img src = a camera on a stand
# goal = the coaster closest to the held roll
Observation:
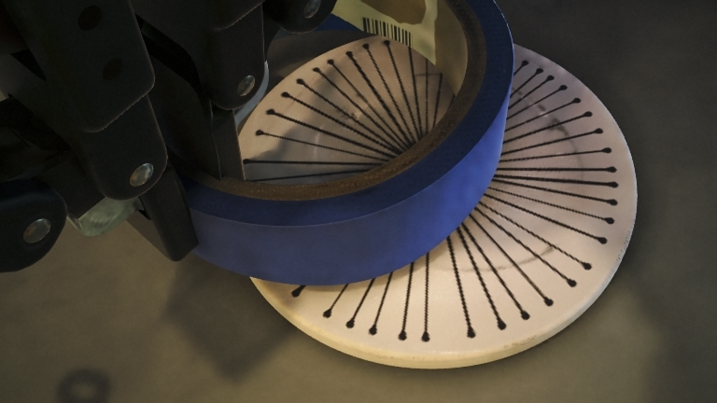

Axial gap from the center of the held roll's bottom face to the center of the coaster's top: 5.6 mm
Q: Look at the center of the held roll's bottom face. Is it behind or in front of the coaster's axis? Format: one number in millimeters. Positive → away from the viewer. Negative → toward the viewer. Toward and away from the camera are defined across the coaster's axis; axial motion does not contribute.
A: 11.9
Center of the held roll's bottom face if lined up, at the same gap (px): x=425, y=152
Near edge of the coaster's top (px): x=453, y=359
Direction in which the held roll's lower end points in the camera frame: [0.07, 0.57, 0.82]
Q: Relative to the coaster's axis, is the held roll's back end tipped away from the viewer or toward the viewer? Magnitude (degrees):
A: 0°
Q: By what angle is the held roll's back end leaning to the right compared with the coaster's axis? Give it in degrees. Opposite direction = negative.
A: 0
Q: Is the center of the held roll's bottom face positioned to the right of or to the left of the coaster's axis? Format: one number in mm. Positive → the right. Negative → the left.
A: -26.3
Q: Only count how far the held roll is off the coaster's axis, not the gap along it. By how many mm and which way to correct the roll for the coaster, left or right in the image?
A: 26.3 mm right
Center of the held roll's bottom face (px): x=319, y=126
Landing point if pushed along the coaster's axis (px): x=321, y=139
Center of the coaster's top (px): x=425, y=165
